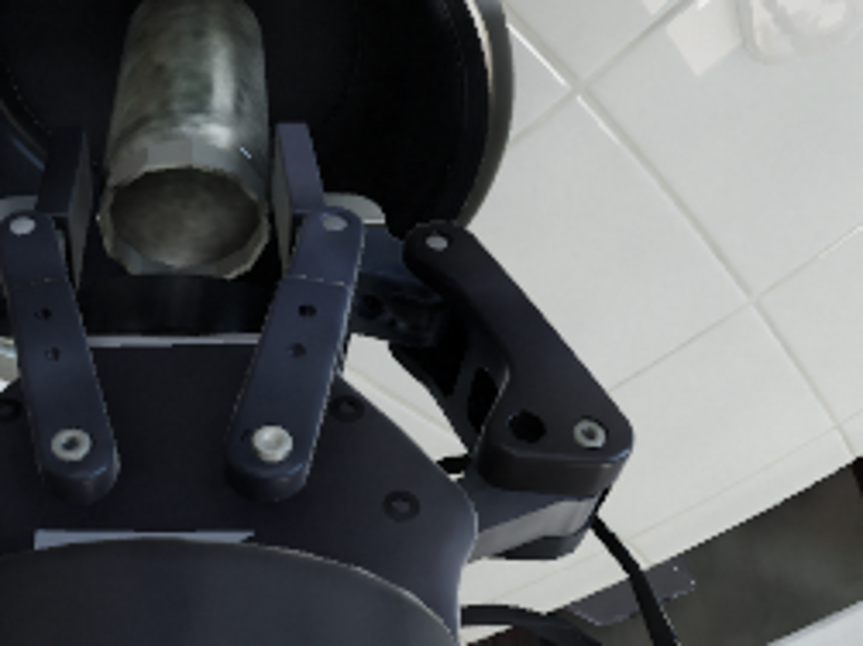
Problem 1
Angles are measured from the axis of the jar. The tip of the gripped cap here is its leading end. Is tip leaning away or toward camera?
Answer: toward
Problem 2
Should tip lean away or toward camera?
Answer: away
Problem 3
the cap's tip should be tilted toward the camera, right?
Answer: no
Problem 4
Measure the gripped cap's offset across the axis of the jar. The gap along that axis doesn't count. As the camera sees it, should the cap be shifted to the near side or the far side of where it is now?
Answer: the far side
